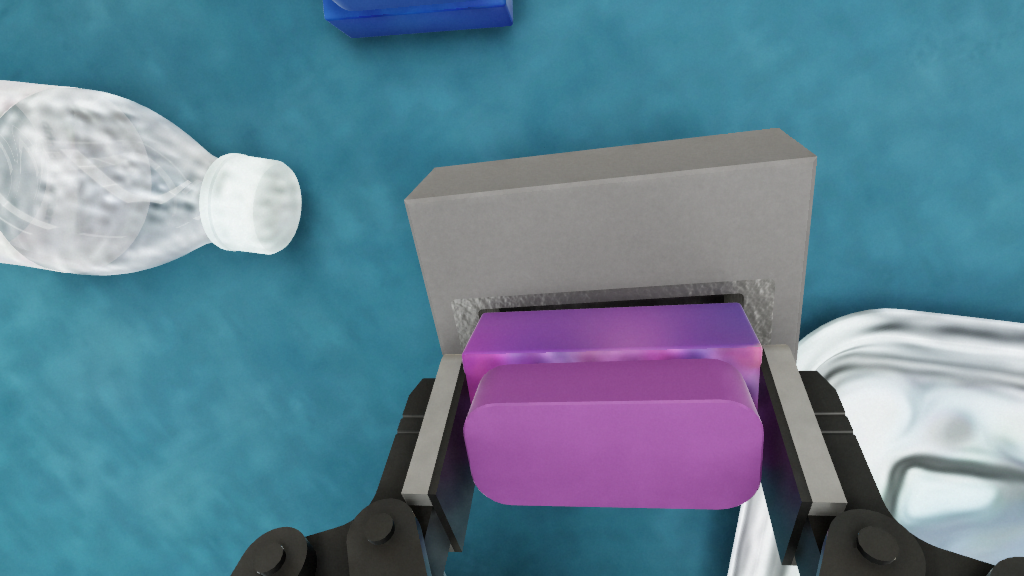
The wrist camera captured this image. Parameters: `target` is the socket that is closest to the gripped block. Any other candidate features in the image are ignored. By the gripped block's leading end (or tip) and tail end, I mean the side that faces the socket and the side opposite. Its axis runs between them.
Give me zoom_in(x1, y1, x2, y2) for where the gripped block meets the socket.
zoom_in(370, 116, 830, 576)
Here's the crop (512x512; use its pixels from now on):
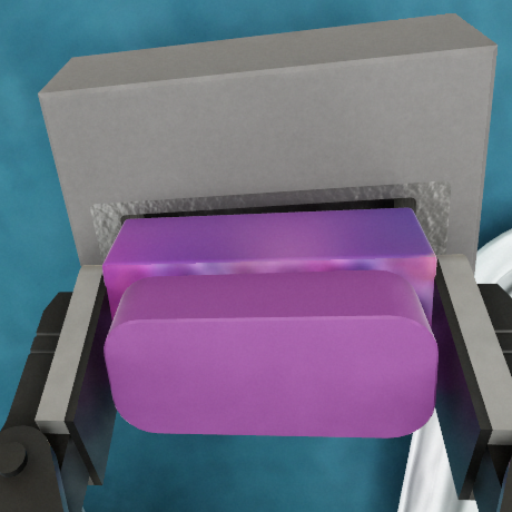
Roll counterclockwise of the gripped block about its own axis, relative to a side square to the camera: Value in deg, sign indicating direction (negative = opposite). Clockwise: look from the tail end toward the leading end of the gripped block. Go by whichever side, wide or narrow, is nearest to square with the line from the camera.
1
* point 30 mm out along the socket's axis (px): [269, 361]
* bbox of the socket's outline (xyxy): [119, 196, 416, 327]
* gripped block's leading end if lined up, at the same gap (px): [266, 274]
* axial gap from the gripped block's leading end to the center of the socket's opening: 2.4 mm
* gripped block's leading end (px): [265, 273]
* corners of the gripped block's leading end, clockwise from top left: [124, 217], [412, 205], [406, 328], [141, 330]
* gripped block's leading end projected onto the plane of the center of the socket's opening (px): [265, 267]
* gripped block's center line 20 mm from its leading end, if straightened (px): [267, 332]
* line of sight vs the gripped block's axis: 31°
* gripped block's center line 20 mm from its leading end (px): [267, 325]
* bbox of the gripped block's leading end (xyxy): [124, 205, 412, 330]
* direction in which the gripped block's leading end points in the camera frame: [0.15, -0.39, 0.91]
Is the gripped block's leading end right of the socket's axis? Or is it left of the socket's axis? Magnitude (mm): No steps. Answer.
0.2 mm left
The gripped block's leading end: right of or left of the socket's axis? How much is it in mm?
0.2 mm left
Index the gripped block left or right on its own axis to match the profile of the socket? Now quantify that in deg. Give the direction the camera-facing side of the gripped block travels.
1° left
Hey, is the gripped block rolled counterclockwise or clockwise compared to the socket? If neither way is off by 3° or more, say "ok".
ok
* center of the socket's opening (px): [266, 268]
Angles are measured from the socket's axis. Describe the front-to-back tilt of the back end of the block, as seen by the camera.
Leaning toward the camera
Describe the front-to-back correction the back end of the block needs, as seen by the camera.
Leaning away from the camera
